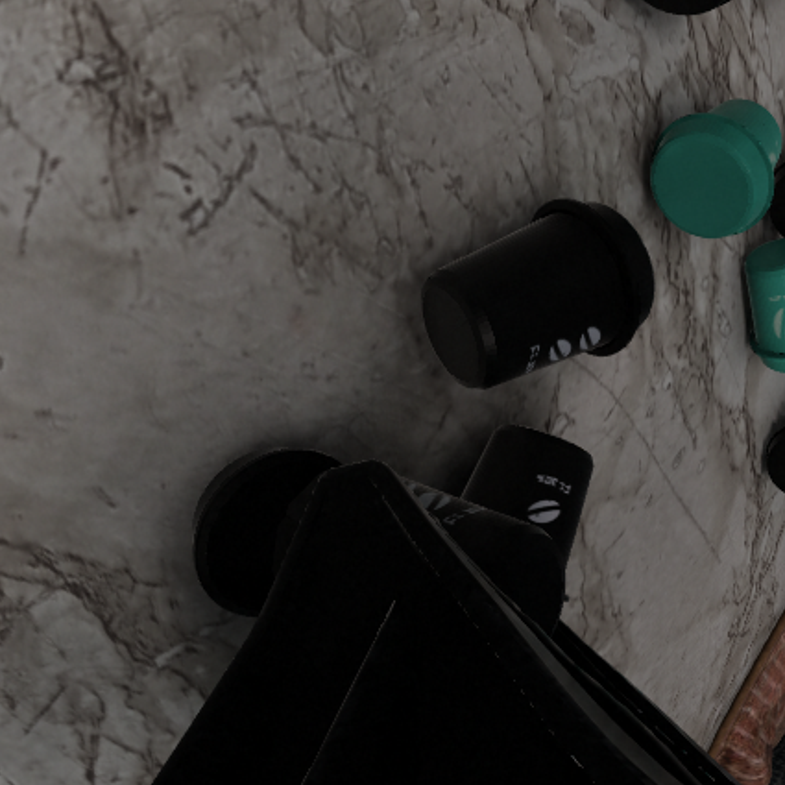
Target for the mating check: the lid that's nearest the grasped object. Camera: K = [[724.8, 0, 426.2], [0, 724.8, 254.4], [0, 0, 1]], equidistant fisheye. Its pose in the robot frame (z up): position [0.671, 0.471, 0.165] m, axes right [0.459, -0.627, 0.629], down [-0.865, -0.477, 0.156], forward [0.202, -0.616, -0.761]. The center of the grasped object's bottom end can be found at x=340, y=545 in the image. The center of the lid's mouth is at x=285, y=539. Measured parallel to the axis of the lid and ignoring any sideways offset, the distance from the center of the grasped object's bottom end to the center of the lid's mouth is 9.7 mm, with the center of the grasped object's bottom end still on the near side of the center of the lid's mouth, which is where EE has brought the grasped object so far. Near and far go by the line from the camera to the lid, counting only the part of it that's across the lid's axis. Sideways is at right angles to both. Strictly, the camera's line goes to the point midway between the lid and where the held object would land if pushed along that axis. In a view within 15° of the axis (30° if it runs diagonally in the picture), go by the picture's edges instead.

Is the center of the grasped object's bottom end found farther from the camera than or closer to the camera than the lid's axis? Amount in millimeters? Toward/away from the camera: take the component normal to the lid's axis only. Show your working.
Leading end at x=340, y=545, lid at x=285, y=539
Gap along the axis ≈ 9.7 mm
Pushed straight in, it lands at x=312, y=522
Its miss has a component of 8.4 px farther from the camera
Scale that way ≈ 3.94 px/mm
Offset = 8.4 / 3.94 = 2.1 mm
Answer: 2.1 mm farther

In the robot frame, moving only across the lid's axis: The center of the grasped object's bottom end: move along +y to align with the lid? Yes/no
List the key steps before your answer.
Move down in the image ≈ 6.0 mm, along [-0.95, 0.32, 0.00]
Move farther from the camera ≈ -2.1 mm, along [-0.32, -0.95, 0.00]
y: 6.0 × 0.32 + -2.1 × -0.95 = 3.9 mm
Answer: Yes

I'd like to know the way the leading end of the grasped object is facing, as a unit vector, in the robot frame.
[-0.22, 0.01, -0.98]

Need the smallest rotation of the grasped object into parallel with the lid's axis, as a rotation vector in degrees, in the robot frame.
[0, -13, 0]

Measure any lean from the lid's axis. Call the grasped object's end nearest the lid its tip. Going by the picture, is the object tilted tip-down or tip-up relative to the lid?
tip-down
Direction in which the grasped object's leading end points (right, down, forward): [-0.72, 0.03, 0.69]
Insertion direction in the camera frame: [-0.63, -0.16, 0.76]
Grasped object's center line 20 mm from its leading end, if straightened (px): x=408, y=599
